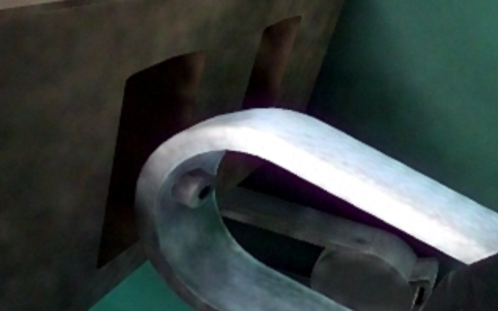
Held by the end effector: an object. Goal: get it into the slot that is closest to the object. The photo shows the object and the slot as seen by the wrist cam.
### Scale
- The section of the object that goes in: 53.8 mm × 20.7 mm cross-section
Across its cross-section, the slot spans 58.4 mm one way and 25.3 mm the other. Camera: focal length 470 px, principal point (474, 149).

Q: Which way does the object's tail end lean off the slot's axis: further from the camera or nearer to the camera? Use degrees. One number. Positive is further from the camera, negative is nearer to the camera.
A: -4
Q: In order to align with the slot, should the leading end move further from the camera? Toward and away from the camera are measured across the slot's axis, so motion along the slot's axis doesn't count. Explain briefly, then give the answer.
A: Leading end at (165, 166), slot at (151, 160)
Gap along the axis ≈ 4.4 mm
Pushed straight in, it lands at (148, 158)
Its miss has a component of 3.7 px nearer to the camera
Scale that way ≈ 1.99 px/mm
Offset = 3.7 / 1.99 = 1.9 mm
Final answer: yes
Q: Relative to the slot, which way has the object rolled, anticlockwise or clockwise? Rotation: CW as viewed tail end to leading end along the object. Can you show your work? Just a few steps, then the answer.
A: Across its leading end, its midline runs from (156, 194) to (173, 137)
Matched to the slot, that would run from (159, 193) to (170, 138)
So it's rolled about 6° clockwise
Final answer: clockwise
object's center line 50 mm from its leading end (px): (347, 262)
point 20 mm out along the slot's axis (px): (227, 196)
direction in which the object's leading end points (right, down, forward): [-0.88, -0.47, -0.01]
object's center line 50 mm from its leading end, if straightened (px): (352, 255)
